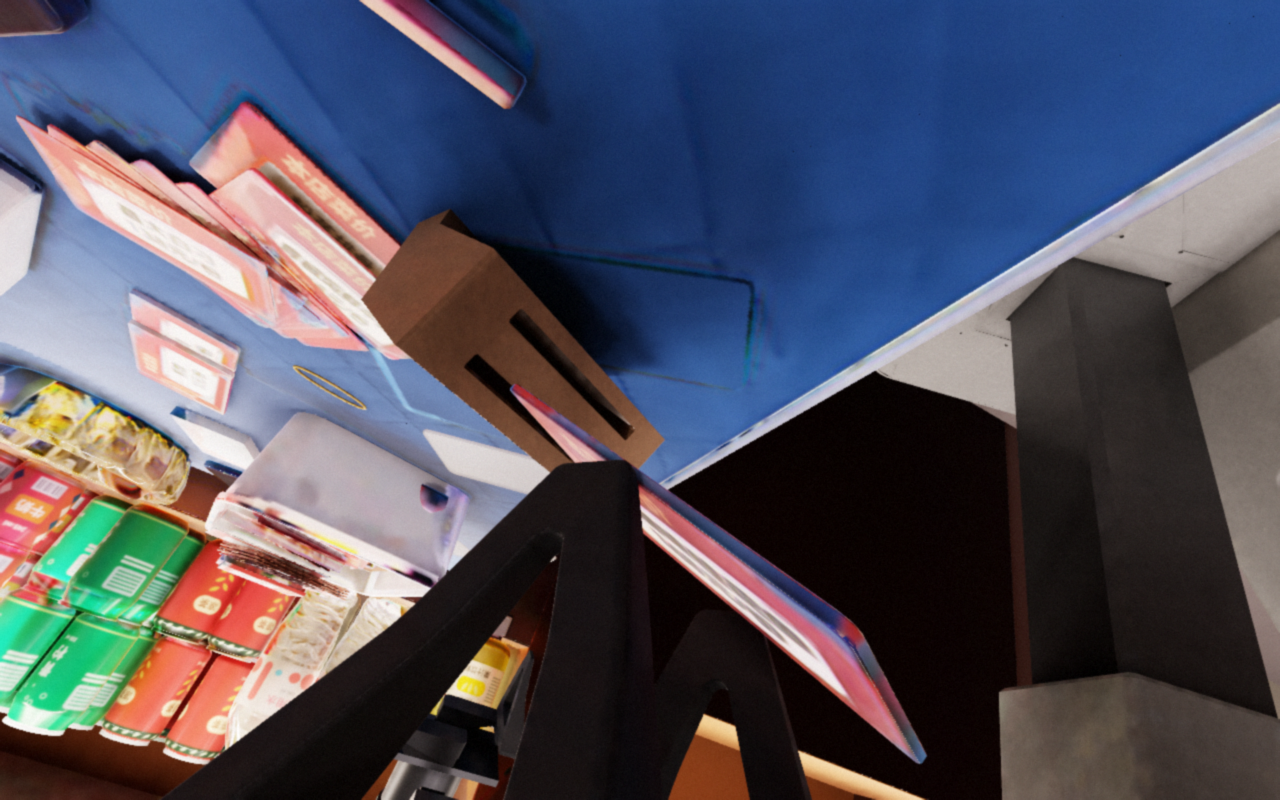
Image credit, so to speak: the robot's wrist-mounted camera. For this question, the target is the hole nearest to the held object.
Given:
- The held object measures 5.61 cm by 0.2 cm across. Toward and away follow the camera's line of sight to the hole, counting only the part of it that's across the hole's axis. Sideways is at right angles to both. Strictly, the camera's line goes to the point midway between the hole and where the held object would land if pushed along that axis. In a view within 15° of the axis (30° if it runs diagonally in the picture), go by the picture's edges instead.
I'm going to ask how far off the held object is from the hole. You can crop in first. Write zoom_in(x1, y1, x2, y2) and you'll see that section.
zoom_in(270, 30, 1040, 800)
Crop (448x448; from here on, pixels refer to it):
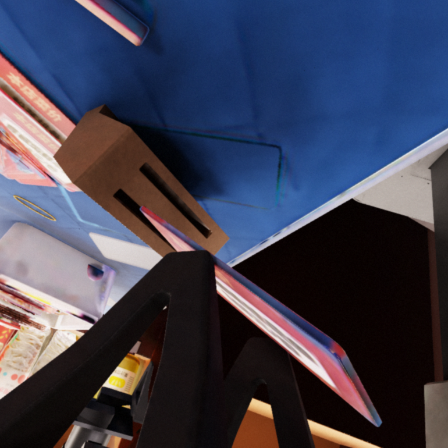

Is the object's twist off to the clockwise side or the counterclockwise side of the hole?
clockwise

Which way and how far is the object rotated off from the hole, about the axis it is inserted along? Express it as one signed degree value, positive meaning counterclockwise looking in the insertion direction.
-5°

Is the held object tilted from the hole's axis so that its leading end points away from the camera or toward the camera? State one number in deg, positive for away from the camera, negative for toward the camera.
0

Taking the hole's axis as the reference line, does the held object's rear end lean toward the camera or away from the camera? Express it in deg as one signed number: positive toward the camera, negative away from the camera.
0

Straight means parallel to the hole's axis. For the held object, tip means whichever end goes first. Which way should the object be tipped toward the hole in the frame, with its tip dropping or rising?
rising

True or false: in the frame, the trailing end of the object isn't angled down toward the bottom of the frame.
True

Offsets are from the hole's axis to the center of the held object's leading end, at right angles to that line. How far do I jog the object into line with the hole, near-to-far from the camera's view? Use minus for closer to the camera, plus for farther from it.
+4.4 mm

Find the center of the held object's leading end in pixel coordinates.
(177, 248)

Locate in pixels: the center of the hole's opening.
(157, 228)

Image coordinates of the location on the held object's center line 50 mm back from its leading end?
(254, 309)

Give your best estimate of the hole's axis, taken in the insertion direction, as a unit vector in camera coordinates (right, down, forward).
[-0.54, -0.36, 0.76]

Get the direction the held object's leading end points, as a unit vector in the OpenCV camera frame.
[-0.58, -0.32, 0.75]

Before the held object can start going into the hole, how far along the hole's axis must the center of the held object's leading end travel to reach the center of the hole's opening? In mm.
28.2 mm

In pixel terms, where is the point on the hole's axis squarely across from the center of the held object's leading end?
(183, 253)
